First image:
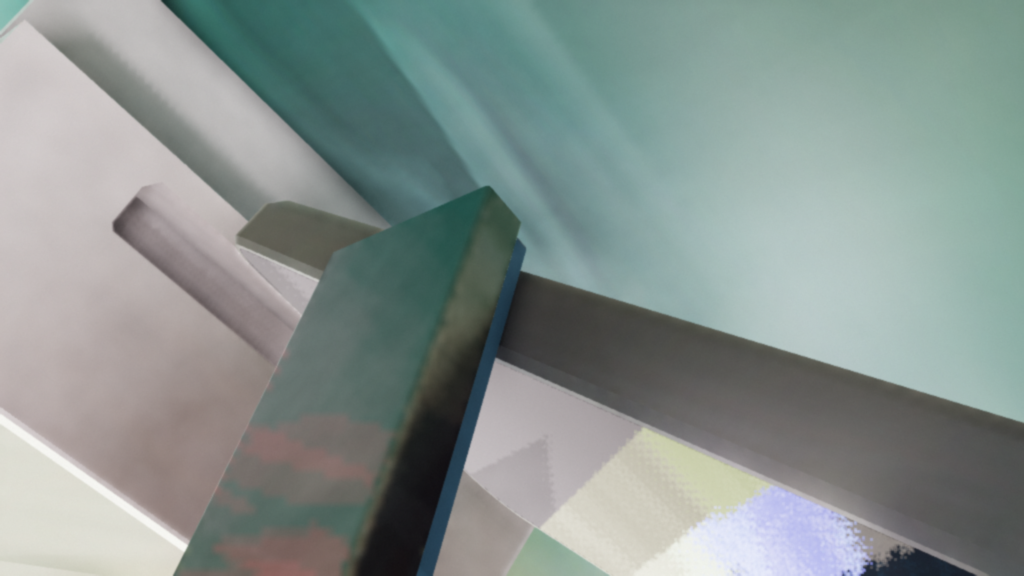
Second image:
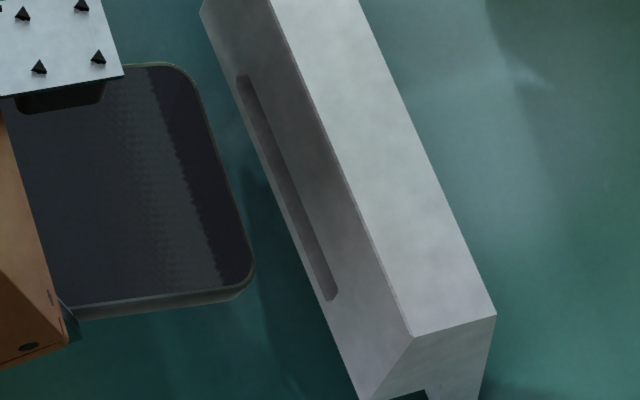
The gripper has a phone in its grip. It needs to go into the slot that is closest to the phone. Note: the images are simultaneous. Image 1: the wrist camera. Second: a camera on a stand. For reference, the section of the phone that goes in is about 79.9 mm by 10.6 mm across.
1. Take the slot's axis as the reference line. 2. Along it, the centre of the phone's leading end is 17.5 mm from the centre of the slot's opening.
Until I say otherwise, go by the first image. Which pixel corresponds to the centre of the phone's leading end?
(386, 359)
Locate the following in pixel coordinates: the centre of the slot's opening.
(297, 343)
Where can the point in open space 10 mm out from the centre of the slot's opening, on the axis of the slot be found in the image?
(321, 346)
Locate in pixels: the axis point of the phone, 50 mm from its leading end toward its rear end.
(533, 436)
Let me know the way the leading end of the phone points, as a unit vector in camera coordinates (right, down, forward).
[-0.52, -0.17, 0.84]
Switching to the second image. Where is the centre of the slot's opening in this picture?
(285, 183)
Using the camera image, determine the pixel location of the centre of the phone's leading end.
(220, 177)
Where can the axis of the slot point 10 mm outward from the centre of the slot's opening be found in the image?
(256, 190)
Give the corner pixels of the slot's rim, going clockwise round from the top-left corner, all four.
(243, 62), (339, 290), (328, 307), (234, 81)
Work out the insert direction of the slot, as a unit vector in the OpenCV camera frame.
[0.89, -0.22, 0.39]
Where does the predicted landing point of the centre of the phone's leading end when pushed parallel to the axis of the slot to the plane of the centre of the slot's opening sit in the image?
(271, 165)
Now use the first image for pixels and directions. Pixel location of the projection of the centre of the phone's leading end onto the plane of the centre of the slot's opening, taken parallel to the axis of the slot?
(342, 354)
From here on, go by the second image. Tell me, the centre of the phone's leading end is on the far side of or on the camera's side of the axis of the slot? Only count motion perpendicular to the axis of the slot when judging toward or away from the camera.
far side
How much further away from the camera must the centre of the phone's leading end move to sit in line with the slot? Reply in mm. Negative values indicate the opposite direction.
-7.2
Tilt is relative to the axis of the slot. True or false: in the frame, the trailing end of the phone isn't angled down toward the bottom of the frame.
True
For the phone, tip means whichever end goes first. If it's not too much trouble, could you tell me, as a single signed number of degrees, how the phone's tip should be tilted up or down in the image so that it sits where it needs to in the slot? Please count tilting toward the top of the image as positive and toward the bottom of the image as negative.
+7°
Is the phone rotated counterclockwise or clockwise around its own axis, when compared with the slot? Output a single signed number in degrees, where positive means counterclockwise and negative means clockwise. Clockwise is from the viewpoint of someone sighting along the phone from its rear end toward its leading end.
-2
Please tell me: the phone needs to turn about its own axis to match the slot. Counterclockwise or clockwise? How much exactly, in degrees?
counterclockwise, 2°
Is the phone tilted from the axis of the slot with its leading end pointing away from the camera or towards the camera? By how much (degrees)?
away, 8°
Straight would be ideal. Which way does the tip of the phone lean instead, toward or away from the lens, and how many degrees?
Away from the lens, 8°
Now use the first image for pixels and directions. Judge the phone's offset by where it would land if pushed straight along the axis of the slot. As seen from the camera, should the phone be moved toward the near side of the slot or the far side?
near
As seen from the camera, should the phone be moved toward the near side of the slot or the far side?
near
